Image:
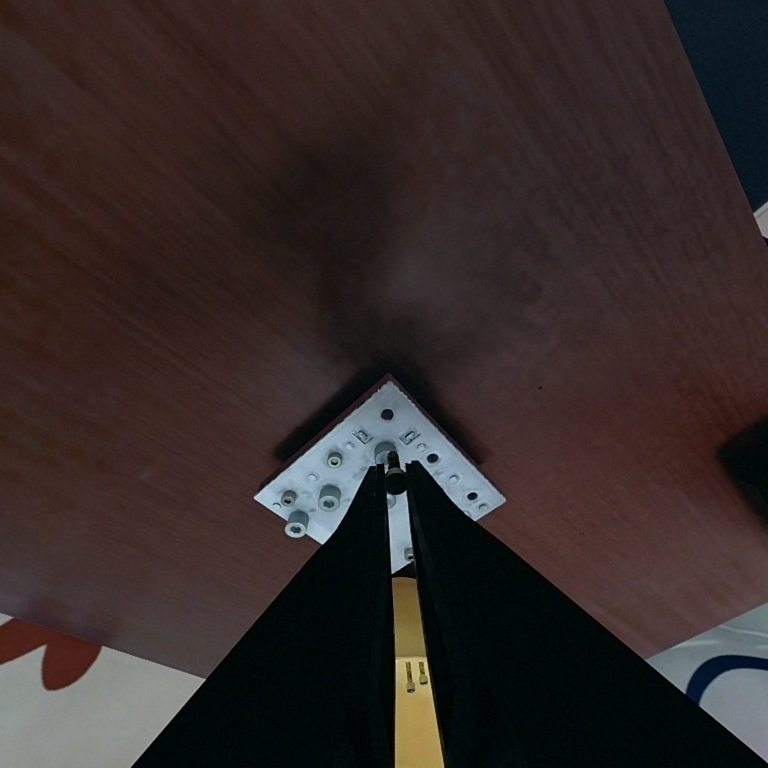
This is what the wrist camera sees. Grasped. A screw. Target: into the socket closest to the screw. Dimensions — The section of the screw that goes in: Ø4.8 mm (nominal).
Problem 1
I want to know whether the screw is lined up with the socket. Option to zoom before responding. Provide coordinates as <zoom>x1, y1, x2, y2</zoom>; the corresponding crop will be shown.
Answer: <zoom>310, 370, 470, 530</zoom>
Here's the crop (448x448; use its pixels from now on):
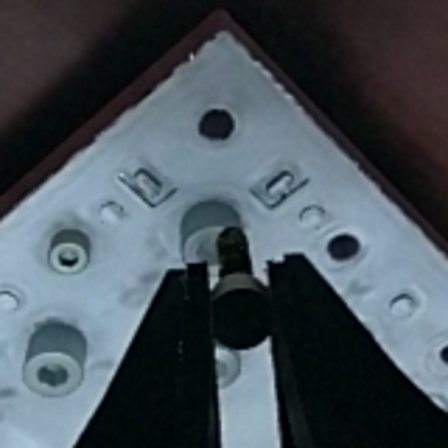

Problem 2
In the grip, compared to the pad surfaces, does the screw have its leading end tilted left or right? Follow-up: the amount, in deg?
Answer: left, 1°

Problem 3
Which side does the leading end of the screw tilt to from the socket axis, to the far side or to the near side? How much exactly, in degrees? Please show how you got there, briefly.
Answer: Leading end at (231, 238)
20 mm back along its center line: (239, 301)
If it were straight, that would be at (243, 334)
The difference has a component of 29.4 px to the near side
At about 6.06 px/mm, that's 29.4 / 6.06 = 4.9 mm
Its tail end leans asin(4.9 / 20) = 14° that way, so its leading end points to the far side
Final answer: far side, 14°

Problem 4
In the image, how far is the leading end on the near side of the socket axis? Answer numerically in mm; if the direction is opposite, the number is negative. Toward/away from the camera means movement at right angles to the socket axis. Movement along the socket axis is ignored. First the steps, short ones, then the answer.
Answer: Leading end at (231, 238), socket at (216, 125)
Gap along the axis ≈ 29.9 mm
Pushed straight in, it lands at (219, 140)
Its miss has a component of 15.1 px to the far side
Scale that way ≈ 4.61 px/mm
Offset = 15.1 / 4.61 = 3.3 mm
Final answer: -3.3

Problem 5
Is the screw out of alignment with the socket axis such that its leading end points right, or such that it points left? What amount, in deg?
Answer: 0°

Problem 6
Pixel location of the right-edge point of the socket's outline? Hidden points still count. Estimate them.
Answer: (233, 123)

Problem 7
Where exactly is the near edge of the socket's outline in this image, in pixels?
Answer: (214, 110)

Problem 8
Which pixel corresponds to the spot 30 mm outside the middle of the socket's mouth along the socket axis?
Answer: (227, 221)

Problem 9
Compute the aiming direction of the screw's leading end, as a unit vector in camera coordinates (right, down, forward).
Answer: [-0.02, -0.15, 0.99]

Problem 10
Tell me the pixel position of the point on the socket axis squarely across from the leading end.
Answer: (227, 220)
